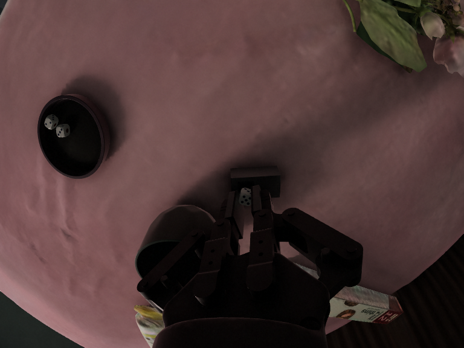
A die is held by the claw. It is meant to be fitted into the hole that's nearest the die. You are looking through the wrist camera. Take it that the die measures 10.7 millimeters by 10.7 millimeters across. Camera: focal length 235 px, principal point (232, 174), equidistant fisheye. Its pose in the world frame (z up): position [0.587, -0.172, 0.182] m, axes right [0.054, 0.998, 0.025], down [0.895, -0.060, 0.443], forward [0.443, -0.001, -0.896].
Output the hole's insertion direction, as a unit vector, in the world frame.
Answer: [0.00, 0.00, -1.00]
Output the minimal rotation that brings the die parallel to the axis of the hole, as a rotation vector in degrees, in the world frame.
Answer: [-6, 2, 0]
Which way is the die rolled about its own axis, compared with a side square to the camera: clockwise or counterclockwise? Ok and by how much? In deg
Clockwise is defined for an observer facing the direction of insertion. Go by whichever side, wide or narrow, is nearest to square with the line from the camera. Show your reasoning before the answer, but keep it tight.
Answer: Across its leading end, its midline runs from (240, 191) to (252, 195)
Square to the camera, that would run from (240, 193) to (253, 193)
So it's rolled about 13° clockwise
Answer: 13° clockwise
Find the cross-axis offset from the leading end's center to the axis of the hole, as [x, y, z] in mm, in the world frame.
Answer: [-0.3, 0.1, 0.0]
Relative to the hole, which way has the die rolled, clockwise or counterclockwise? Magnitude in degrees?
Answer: 18° clockwise
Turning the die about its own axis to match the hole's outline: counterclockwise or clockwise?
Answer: counterclockwise
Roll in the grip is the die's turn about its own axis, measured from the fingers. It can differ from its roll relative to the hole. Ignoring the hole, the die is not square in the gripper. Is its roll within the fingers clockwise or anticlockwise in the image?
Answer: Clockwise
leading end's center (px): (246, 193)
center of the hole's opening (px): (245, 188)
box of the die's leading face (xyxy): [238, 186, 254, 200]
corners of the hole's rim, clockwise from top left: (238, 182), (252, 181), (252, 193), (239, 194)
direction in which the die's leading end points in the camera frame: [0.09, -0.42, 0.90]
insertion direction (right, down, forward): [-0.03, -0.44, 0.90]
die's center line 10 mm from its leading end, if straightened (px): (247, 200)
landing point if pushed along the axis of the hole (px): (245, 188)
